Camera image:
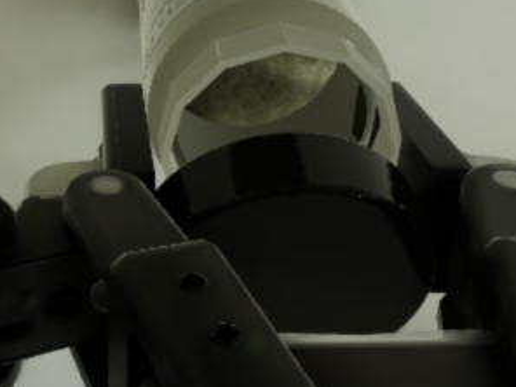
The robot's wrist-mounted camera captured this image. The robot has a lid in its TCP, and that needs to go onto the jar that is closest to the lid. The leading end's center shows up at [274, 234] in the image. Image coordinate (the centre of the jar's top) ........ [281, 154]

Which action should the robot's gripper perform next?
Tilt the lid's rear end 13° closer to the camera, pivoting on its leading end. Move the lid 4 mm right and 10 mm closer to the camera. Then push it straight on.
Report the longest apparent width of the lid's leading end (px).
282 px
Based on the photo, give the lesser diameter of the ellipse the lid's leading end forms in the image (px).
183 px
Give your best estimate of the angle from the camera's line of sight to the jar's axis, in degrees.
32°
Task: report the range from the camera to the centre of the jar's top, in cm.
15.2 cm
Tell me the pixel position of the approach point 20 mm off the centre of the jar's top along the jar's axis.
[303, 226]
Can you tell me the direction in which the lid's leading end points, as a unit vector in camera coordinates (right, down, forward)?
[-0.02, -0.66, 0.75]
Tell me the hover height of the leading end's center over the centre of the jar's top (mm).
6 mm
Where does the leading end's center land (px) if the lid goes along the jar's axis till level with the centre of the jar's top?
[268, 211]
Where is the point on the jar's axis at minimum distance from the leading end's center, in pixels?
[287, 174]
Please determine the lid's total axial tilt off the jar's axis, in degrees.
13°
